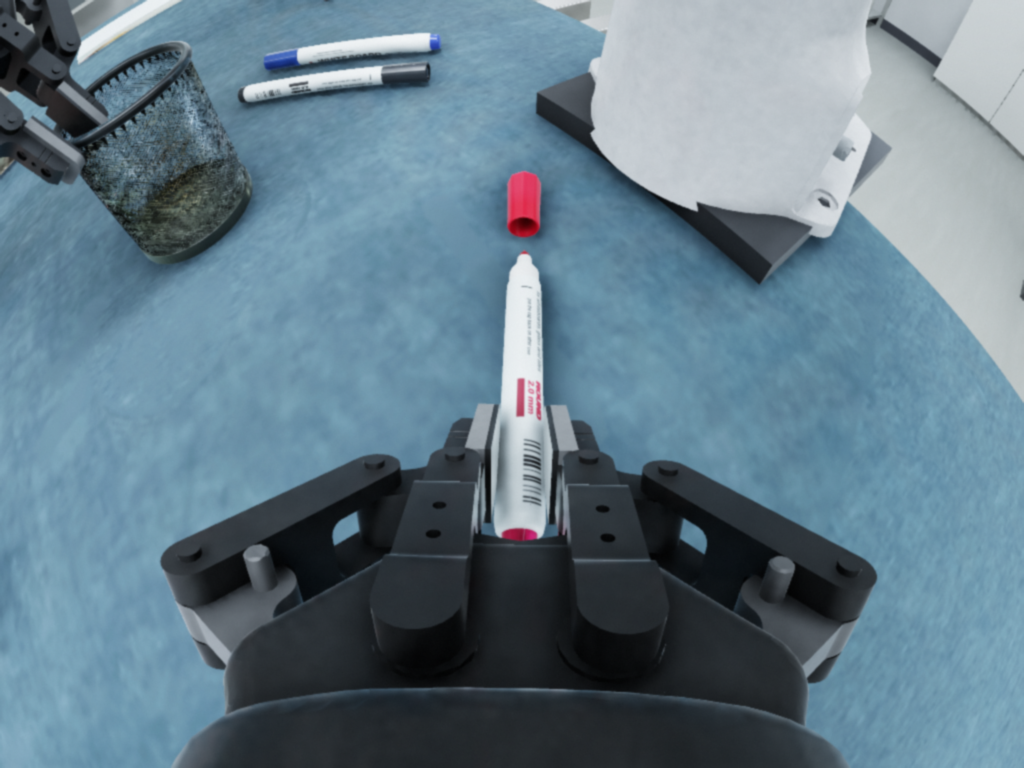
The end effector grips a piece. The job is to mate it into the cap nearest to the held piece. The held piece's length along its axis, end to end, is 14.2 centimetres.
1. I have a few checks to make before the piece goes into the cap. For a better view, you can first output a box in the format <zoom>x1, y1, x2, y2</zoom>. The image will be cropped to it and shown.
<zoom>470, 180, 610, 320</zoom>
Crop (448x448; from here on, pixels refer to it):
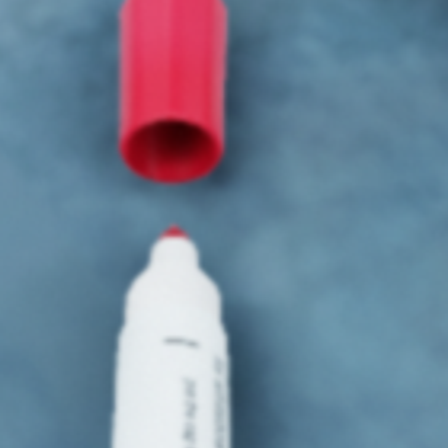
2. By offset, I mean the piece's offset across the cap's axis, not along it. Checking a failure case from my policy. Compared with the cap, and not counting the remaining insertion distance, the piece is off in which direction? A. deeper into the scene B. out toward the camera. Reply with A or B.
A
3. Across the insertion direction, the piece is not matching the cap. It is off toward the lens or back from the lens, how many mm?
Back from the lens, 3.0 mm.
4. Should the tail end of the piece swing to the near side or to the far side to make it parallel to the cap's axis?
Far side
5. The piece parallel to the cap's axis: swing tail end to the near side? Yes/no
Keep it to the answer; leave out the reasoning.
No
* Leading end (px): (174, 229)
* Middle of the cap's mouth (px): (171, 150)
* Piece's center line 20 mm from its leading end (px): (173, 315)
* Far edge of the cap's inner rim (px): (170, 180)
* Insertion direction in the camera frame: [0.03, -0.91, 0.41]
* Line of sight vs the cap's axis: 47°
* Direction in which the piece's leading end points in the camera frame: [0.03, -0.78, 0.63]
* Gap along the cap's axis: 13.0 mm
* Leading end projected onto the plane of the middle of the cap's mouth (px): (175, 164)
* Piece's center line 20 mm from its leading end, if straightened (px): (172, 340)
